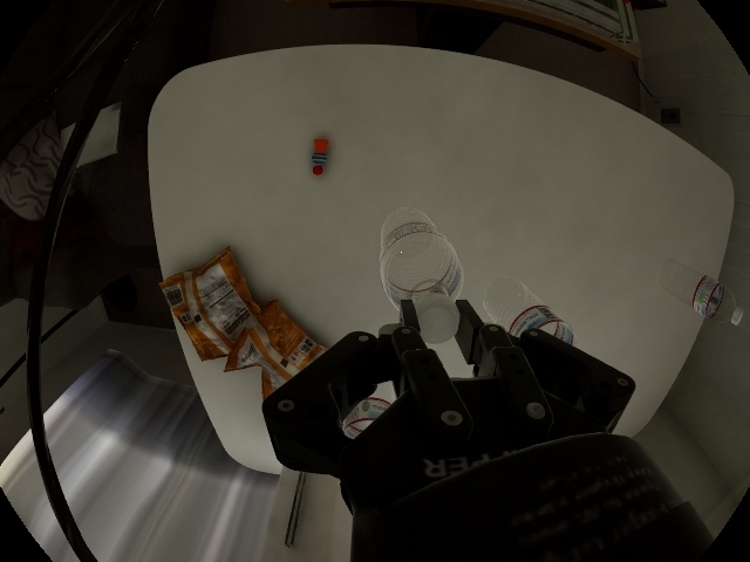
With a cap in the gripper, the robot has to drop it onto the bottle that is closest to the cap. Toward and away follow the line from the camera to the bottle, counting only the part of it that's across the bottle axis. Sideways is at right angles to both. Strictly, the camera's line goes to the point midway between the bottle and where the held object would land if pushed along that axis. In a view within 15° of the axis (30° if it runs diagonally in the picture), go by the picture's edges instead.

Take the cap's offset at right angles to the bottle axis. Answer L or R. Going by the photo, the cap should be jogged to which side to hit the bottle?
R
